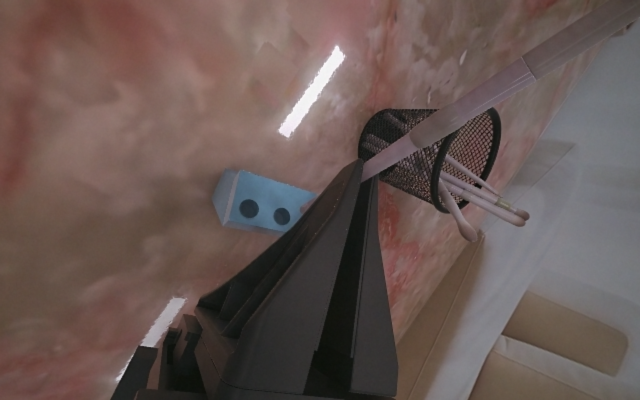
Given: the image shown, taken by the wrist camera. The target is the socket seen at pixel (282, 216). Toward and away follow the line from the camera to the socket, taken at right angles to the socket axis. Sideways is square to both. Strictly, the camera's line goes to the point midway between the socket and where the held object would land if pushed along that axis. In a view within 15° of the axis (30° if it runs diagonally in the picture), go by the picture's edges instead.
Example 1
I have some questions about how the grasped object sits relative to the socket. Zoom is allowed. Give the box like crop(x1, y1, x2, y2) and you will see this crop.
crop(230, 160, 330, 260)
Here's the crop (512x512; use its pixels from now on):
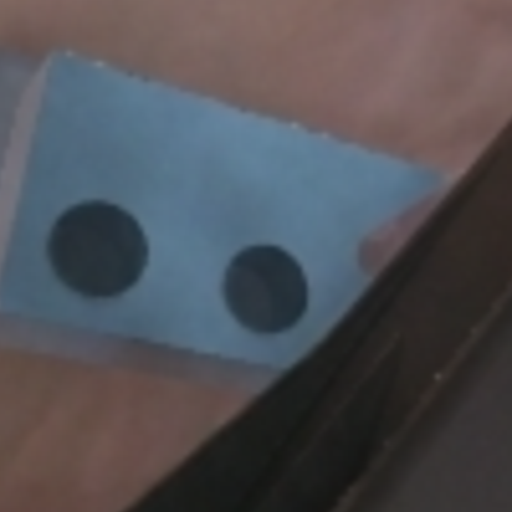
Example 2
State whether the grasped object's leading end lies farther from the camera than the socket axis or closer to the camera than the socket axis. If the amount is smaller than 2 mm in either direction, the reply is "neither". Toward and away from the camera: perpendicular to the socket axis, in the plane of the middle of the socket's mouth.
farther
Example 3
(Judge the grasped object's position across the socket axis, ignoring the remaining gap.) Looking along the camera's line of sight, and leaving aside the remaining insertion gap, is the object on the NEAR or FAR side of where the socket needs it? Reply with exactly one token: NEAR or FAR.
FAR
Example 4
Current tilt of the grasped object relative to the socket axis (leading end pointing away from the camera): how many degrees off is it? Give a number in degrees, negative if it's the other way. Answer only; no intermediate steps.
-5
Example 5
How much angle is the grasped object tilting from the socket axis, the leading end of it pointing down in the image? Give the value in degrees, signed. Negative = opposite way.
4
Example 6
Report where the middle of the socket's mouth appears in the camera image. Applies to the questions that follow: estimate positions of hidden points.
[266, 289]
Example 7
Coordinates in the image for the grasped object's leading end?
[370, 263]
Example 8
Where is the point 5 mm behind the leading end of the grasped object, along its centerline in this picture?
[391, 249]
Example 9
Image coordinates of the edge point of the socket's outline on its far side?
[303, 271]
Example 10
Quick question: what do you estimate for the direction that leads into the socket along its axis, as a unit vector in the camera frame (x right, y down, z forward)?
[-0.54, 0.26, 0.80]
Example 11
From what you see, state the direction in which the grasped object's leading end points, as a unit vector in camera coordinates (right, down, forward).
[-0.56, 0.35, 0.75]
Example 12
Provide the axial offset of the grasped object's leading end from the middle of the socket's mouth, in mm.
12.9
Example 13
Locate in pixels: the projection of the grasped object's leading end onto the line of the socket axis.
[311, 266]
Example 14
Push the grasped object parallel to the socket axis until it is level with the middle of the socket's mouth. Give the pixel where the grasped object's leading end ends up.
[322, 285]
